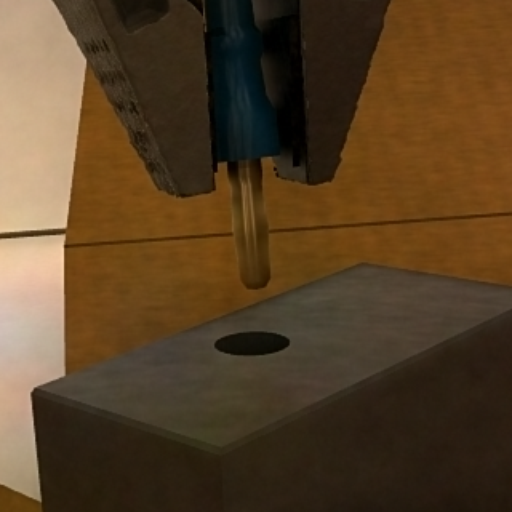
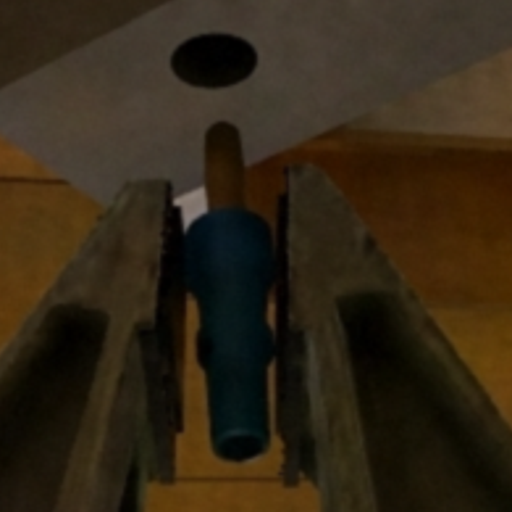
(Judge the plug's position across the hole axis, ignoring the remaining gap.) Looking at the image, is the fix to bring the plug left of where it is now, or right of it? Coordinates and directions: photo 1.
The fix is to bring it left.

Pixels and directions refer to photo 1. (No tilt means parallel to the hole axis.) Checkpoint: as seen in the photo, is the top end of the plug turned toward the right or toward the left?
left

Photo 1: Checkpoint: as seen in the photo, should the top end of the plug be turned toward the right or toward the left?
right

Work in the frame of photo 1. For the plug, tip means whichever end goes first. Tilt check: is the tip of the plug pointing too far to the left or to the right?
right

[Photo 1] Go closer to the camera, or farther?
Farther.

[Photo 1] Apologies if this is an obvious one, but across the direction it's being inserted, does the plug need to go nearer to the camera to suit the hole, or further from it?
further

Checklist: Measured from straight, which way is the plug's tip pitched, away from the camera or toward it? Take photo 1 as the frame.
The tip is pitched 9° toward the camera.
